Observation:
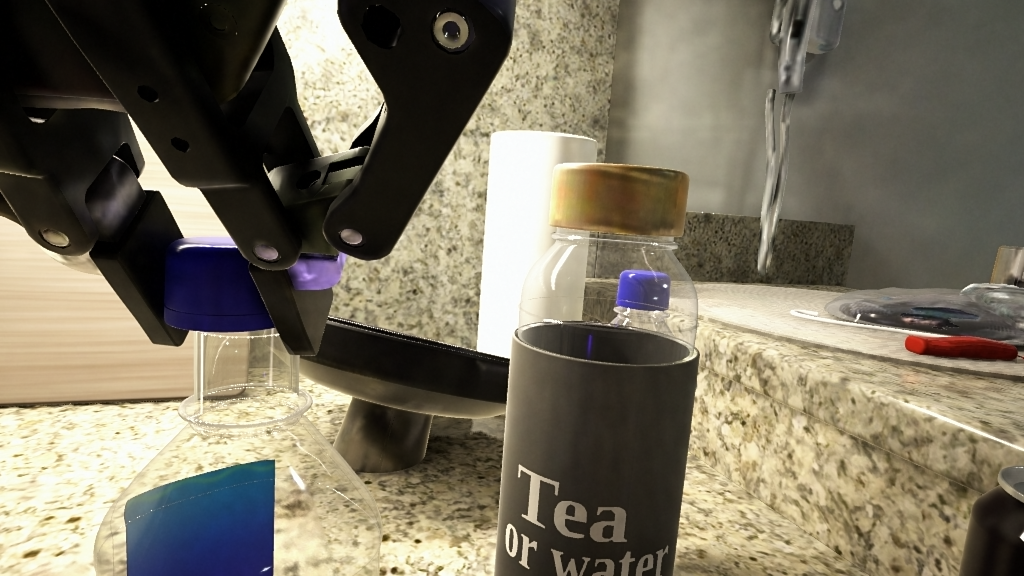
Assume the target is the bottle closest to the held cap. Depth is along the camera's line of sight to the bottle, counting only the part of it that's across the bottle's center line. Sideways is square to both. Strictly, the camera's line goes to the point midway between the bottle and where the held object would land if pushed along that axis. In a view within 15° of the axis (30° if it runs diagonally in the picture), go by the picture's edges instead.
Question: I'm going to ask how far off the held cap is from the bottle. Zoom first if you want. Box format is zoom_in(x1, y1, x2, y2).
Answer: zoom_in(100, 200, 330, 430)
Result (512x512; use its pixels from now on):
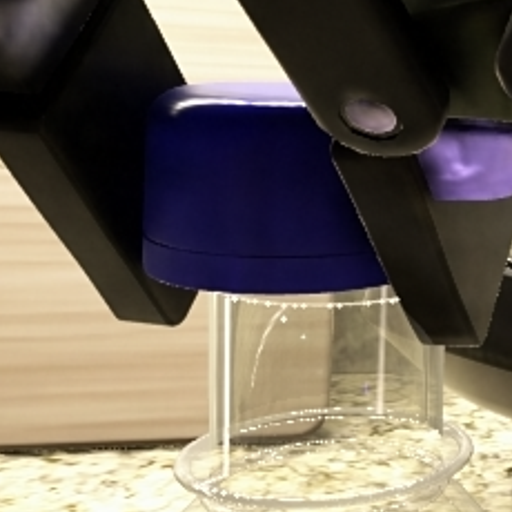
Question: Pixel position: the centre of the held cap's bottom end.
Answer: (294, 264)
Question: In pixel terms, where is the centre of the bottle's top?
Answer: (331, 281)
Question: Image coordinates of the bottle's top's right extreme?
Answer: (446, 279)
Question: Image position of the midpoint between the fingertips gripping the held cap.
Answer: (334, 267)
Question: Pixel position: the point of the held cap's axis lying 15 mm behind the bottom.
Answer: (294, 134)
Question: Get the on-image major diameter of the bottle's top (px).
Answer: 240 px
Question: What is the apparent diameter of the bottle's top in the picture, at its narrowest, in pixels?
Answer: 48 px
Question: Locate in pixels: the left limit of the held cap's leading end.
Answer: (144, 267)
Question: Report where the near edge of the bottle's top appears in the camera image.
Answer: (332, 307)
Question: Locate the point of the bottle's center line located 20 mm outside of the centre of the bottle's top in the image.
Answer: (332, 111)
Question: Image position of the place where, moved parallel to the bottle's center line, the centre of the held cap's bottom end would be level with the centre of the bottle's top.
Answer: (294, 283)
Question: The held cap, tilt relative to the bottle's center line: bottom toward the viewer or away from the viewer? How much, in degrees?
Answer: Away, 1°
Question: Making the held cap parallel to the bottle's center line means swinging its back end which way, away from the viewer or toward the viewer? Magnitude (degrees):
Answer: Away, 1°
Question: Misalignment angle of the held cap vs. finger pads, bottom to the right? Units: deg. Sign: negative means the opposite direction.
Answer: 0
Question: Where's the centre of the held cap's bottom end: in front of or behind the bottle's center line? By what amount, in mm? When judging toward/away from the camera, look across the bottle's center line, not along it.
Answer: In front, 0.7 mm
